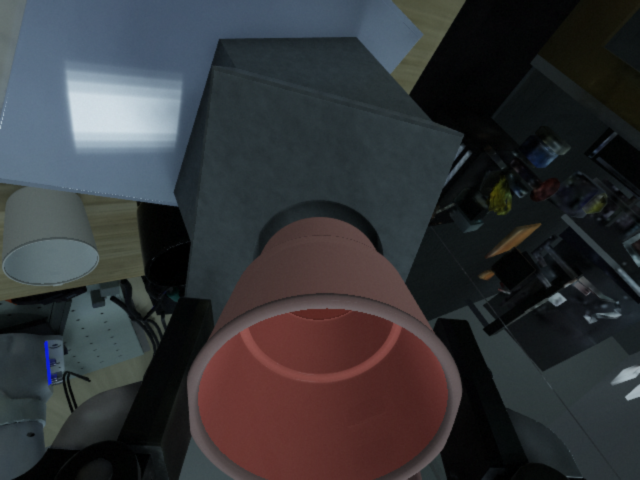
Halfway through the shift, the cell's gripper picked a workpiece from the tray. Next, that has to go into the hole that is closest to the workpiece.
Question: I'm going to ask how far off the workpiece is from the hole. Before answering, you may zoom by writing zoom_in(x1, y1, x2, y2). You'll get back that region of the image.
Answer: zoom_in(140, 110, 510, 480)
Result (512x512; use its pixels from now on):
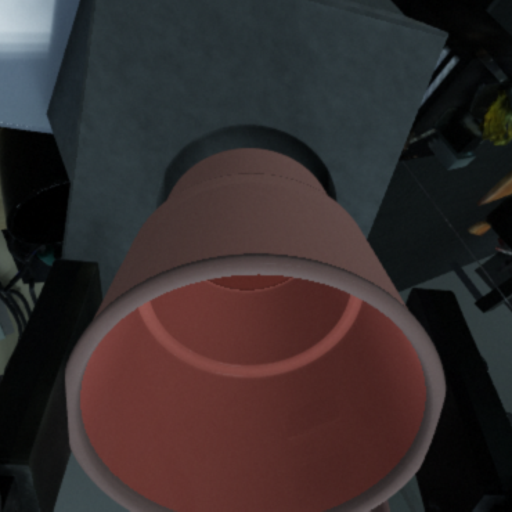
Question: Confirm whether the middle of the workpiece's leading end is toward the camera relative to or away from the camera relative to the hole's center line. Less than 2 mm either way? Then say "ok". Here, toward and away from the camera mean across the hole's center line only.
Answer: away
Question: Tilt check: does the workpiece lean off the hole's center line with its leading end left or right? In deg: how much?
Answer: left, 1°
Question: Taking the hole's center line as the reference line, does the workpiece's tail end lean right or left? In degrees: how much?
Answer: right, 1°
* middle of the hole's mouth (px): (246, 211)
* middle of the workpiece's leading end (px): (247, 224)
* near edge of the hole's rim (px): (245, 124)
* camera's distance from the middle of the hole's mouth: 14.4 cm
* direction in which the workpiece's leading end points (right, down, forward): [-0.02, -0.41, 0.91]
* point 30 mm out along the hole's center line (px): (247, 271)
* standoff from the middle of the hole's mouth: 2.8 mm
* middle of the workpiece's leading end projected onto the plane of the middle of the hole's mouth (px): (247, 219)
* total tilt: 1°
